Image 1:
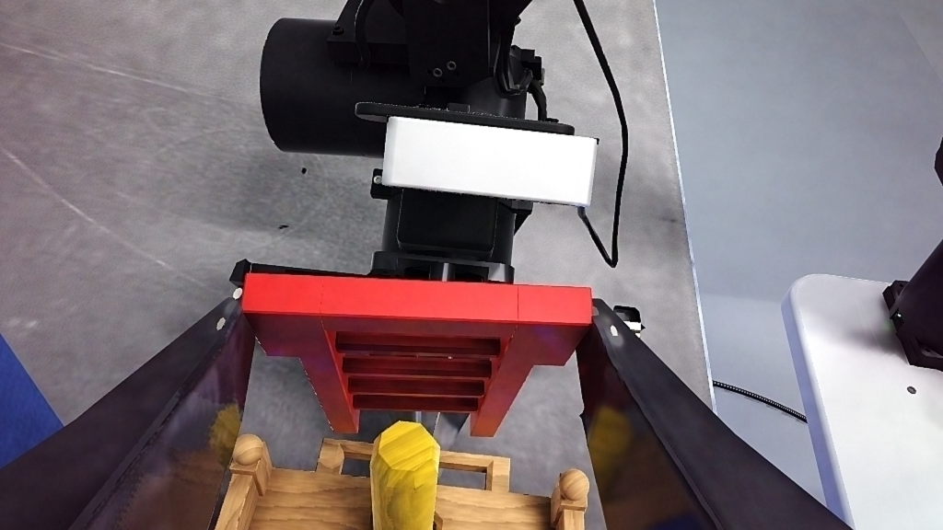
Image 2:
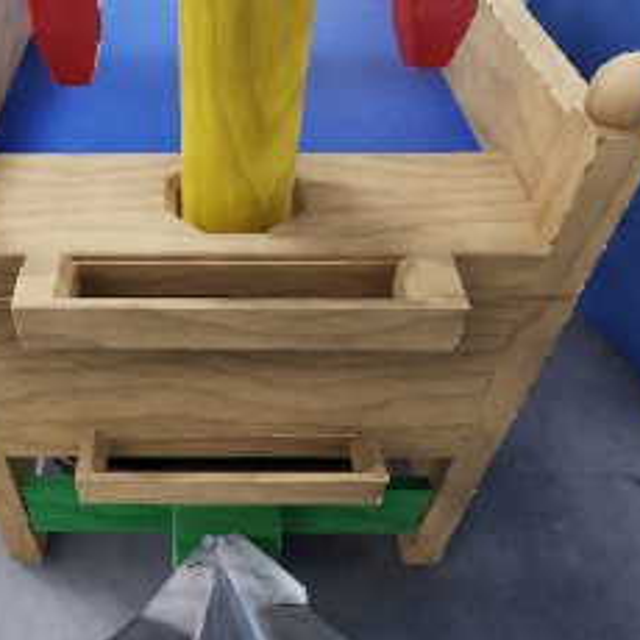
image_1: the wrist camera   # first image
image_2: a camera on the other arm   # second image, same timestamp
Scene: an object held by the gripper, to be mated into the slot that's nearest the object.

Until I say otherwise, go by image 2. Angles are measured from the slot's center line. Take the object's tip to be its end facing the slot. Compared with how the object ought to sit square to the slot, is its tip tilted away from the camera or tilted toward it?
Toward it
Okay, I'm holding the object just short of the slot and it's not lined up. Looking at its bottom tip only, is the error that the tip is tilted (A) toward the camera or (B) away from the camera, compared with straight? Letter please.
A
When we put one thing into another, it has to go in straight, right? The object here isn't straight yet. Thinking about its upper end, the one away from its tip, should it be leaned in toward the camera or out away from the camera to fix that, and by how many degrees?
In toward the camera, 17 degrees.
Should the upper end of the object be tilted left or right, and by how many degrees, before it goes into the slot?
Right, 3 degrees
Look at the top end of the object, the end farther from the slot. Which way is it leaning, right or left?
Left
